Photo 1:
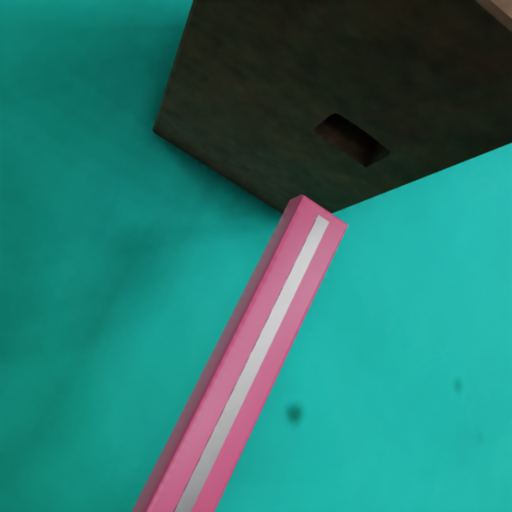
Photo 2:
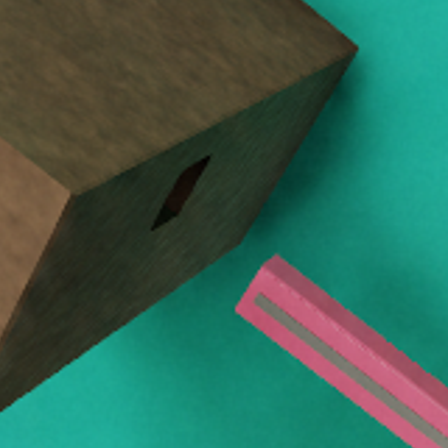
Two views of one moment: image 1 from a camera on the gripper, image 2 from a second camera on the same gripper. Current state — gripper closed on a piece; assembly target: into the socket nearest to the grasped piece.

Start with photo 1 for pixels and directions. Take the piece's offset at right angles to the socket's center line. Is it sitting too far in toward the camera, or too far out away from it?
Too far in toward the camera
